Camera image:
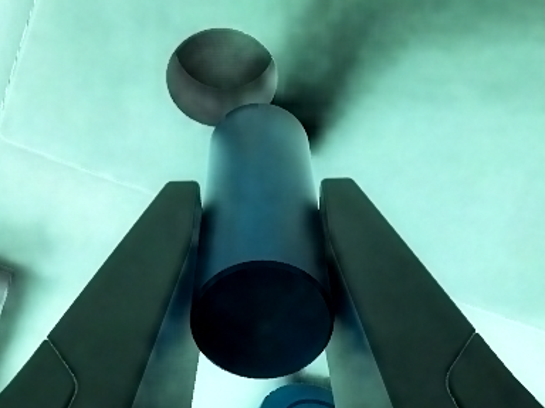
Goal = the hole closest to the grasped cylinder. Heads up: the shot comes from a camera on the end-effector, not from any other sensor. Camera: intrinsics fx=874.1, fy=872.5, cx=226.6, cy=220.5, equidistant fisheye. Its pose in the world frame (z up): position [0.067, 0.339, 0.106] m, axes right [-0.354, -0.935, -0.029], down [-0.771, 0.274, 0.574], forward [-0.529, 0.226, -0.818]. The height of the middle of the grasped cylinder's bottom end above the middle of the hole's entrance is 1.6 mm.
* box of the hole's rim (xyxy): [166, 28, 276, 127]

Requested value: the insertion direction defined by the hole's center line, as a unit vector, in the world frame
[0.00, 0.00, -1.00]

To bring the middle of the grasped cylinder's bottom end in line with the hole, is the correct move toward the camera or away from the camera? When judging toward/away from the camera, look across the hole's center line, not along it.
toward

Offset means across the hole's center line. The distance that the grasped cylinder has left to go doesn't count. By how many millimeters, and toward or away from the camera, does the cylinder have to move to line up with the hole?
11.2 mm toward the camera.
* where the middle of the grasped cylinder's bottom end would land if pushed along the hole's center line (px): (259, 143)

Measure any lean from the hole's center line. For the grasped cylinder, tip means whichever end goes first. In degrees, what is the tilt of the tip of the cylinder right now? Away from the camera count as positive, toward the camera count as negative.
+7°

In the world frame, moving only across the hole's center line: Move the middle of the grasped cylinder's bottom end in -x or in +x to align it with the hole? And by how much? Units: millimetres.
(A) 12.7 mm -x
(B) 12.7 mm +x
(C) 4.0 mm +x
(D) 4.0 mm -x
B
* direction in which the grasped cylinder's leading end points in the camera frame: [0.03, -0.46, 0.89]
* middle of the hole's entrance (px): (221, 79)

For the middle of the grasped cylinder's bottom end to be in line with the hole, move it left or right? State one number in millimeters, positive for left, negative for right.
6.2

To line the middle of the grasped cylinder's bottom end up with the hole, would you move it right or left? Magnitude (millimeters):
6.2 mm left
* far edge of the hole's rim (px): (220, 127)
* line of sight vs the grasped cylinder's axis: 23°

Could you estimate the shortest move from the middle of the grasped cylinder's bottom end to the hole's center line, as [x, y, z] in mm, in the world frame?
[12.7, 1.5, 0.0]
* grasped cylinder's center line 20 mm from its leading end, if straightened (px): (259, 221)
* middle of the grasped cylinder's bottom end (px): (259, 148)
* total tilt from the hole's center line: 7°
